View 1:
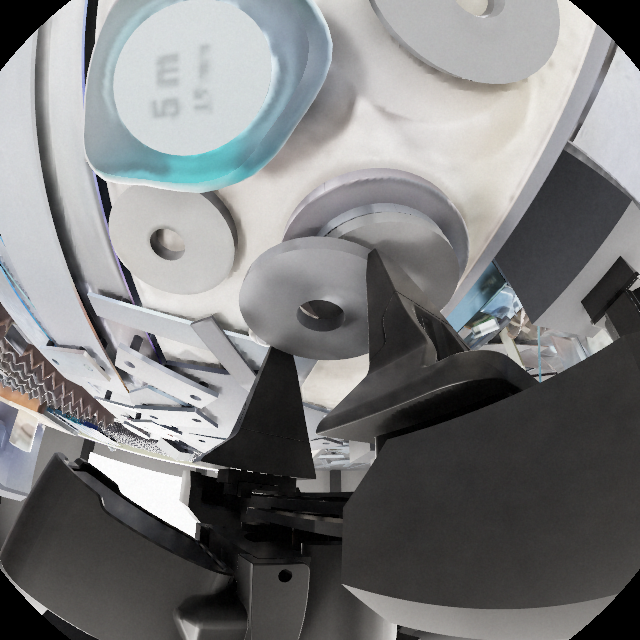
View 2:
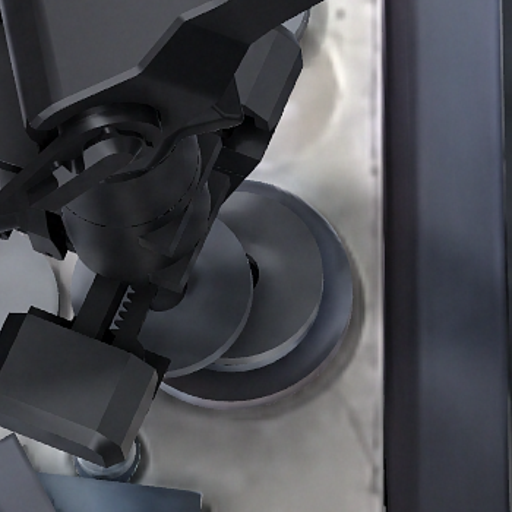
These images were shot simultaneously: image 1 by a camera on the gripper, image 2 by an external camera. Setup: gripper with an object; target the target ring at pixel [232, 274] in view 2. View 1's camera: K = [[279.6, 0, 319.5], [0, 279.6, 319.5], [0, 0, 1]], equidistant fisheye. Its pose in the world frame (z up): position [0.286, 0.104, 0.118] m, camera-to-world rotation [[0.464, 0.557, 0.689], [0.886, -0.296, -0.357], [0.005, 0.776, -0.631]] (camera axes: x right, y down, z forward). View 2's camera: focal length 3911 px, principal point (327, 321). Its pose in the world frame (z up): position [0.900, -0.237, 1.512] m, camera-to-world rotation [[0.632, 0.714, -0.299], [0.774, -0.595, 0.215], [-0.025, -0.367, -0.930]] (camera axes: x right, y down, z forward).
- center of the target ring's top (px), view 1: (385, 289)
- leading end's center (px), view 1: (322, 304)
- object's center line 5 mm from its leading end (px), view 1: (321, 312)
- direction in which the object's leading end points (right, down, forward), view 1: [0.08, -0.77, 0.63]
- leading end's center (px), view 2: (163, 293)
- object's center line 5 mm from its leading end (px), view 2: (161, 288)
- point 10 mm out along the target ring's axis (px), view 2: (231, 264)
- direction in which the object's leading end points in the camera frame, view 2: [0.11, 0.35, 0.93]
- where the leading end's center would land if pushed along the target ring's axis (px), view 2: (164, 298)
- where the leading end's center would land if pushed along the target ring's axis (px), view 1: (321, 296)

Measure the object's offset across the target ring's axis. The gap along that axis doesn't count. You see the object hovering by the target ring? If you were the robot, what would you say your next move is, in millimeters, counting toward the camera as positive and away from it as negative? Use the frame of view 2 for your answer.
-6 mm

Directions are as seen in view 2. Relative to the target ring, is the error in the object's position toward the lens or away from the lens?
Toward the lens

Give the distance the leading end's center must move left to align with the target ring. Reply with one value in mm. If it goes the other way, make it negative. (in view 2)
-29

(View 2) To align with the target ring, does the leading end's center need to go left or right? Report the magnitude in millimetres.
right, 29 mm
